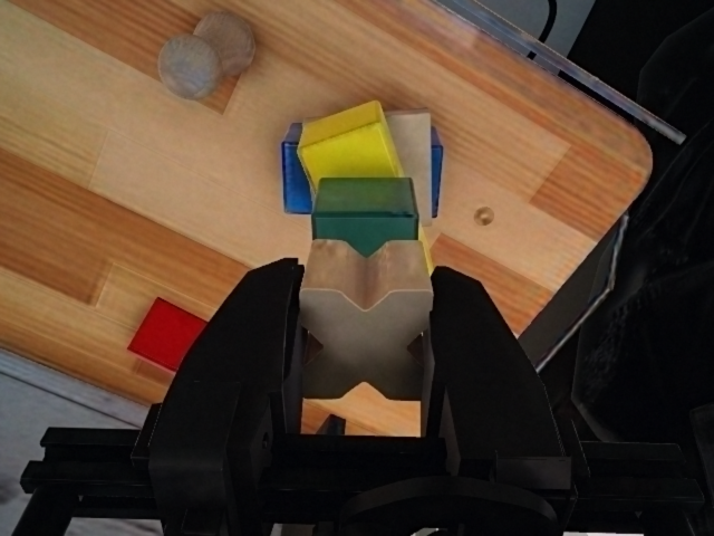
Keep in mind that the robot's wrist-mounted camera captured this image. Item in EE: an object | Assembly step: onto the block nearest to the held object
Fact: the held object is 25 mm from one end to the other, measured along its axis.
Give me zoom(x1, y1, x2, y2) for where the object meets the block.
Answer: zoom(180, 90, 510, 420)
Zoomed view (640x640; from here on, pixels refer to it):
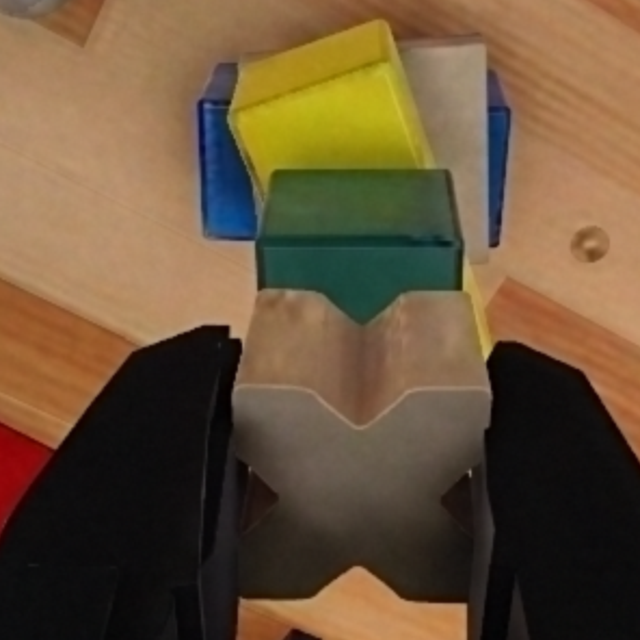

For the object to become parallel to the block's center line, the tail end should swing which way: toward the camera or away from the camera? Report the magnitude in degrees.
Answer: Away, 4°

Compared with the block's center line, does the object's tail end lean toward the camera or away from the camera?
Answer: Toward

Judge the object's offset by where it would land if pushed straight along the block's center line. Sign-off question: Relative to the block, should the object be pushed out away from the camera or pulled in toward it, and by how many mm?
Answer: Out away from the camera, 10 mm

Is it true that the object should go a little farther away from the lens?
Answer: Yes
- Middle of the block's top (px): [359, 332]
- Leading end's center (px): [361, 386]
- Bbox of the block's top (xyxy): [253, 239, 465, 416]
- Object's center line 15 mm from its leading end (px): [359, 449]
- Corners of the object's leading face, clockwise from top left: [253, 286], [472, 289], [461, 480], [258, 476]
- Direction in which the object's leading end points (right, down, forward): [0.02, -0.41, 0.91]
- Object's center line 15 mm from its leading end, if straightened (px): [360, 459]
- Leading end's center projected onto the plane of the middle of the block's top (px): [362, 271]
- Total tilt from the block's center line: 4°
